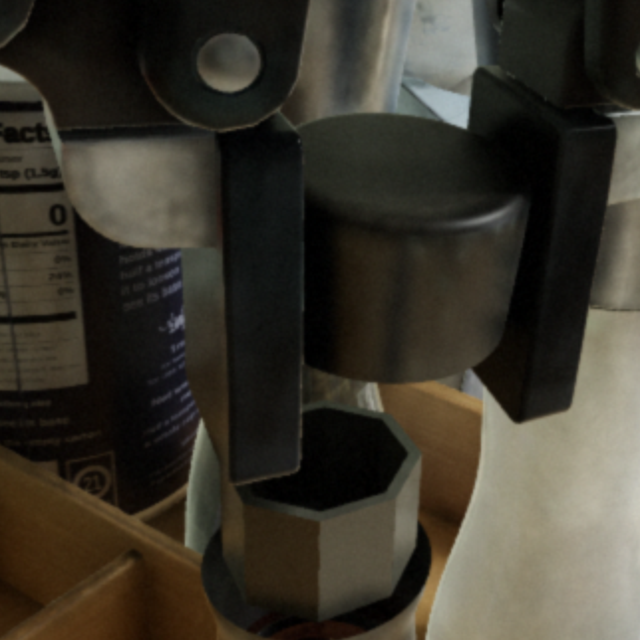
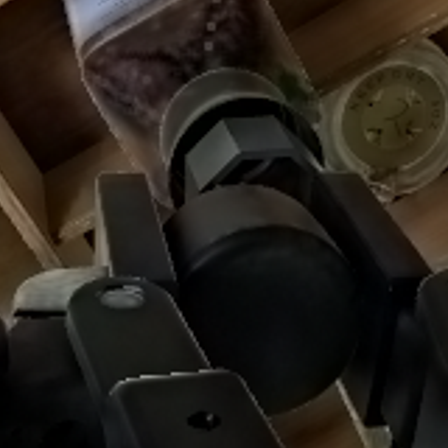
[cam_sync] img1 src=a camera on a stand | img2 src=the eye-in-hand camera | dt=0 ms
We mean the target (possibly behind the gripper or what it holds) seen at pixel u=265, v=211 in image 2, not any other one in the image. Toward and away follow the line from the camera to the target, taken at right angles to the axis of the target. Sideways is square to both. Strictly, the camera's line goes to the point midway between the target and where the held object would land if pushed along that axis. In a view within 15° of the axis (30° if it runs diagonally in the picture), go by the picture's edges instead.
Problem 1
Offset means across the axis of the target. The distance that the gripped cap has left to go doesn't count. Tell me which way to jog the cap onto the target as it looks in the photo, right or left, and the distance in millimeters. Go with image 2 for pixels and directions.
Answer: Right, 8 millimeters

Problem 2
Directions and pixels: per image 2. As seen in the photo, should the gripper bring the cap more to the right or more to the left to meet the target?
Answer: It should bring it more to the right.

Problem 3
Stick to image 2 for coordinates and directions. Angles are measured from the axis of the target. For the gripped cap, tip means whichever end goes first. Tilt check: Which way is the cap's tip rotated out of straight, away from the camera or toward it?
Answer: The tip is rotated 5° away from the camera.

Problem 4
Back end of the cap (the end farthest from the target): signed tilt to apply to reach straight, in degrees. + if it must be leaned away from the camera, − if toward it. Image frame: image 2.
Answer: 5°

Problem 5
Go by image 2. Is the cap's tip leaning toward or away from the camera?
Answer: It's leaning away from the camera.
